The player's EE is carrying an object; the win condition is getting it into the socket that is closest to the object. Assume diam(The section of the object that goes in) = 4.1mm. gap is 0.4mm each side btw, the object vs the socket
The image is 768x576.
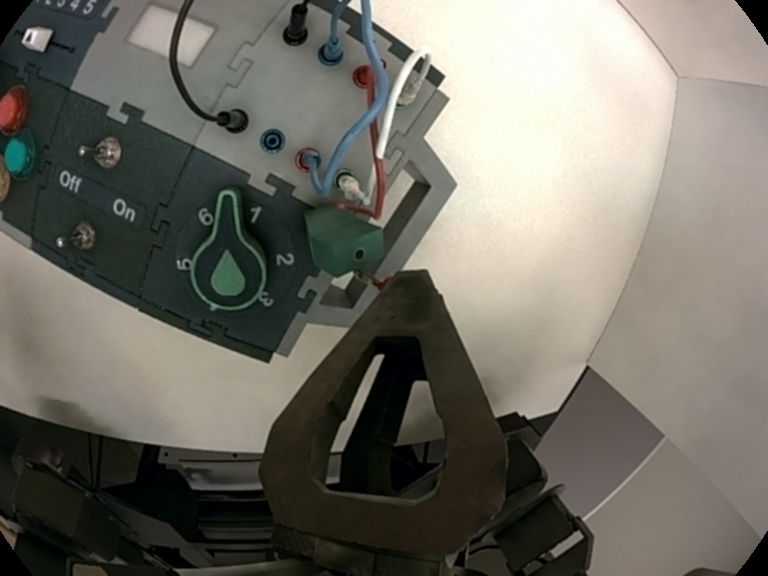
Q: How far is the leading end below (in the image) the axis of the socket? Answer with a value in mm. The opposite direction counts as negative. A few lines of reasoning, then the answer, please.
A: Leading end at [354, 271], socket at [359, 254]
Gap along the axis ≈ 2.2 mm
Pushed straight in, it lands at [351, 269]
Its miss has a component of 16.9 px toward the bottom of the picture
Scale that way ≈ 2.45 px/mm
Offset = 16.9 / 2.45 = 6.9 mm
So: 6.9
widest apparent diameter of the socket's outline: 12 px
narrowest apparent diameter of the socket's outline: 9 px
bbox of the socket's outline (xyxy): [354, 248, 364, 260]
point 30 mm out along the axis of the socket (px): [414, 281]
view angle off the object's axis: 48°
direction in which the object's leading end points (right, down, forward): [-0.70, -0.41, 0.58]
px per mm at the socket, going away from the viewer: 1.8
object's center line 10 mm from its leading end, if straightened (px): [371, 280]
